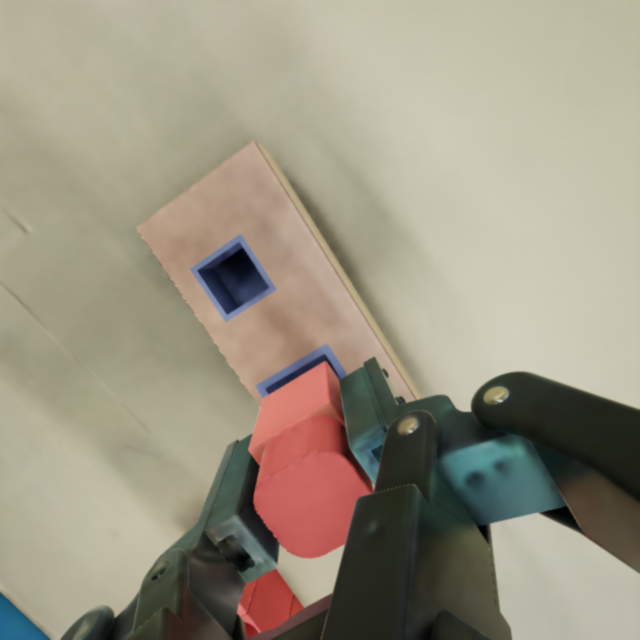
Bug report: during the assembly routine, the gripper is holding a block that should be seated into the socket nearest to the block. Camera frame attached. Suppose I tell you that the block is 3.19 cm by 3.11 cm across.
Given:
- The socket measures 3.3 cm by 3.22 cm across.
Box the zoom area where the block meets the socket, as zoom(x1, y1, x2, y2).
zoom(240, 310, 470, 540)
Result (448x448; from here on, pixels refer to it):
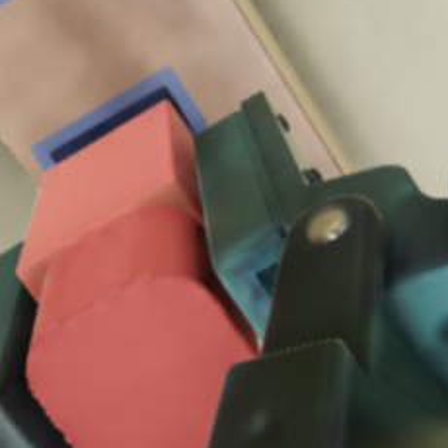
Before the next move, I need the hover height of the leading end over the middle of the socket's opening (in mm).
12
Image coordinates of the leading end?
[144, 194]
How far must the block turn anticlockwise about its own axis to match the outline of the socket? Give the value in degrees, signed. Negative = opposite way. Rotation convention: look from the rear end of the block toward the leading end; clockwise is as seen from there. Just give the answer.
1
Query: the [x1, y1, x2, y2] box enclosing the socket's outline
[48, 84, 242, 266]
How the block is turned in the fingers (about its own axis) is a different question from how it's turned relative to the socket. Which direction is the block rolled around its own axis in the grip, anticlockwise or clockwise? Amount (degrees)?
1° clockwise
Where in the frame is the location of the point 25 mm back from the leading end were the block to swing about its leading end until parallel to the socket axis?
[128, 254]
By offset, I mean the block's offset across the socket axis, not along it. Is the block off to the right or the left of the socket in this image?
The right
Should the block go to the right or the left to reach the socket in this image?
The left
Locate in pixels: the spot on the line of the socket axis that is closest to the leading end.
[138, 201]
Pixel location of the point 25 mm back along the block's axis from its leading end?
[145, 256]
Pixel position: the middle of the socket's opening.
[144, 178]
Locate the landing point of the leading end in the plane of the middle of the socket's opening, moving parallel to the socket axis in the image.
[150, 172]
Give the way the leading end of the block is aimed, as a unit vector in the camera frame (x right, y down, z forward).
[-0.02, -0.22, 0.98]
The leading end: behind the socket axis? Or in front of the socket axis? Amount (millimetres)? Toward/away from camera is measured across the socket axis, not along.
2 mm in front
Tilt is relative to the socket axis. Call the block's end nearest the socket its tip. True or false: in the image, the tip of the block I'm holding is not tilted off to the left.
False
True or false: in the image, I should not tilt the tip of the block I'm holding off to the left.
True
